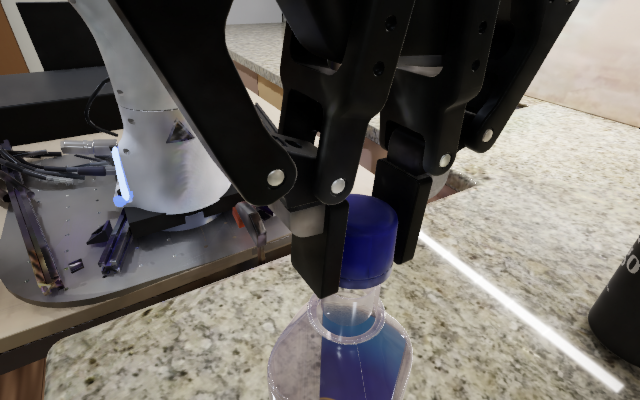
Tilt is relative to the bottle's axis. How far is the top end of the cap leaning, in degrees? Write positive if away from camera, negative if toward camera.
+6°
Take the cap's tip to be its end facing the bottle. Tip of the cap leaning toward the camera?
Yes
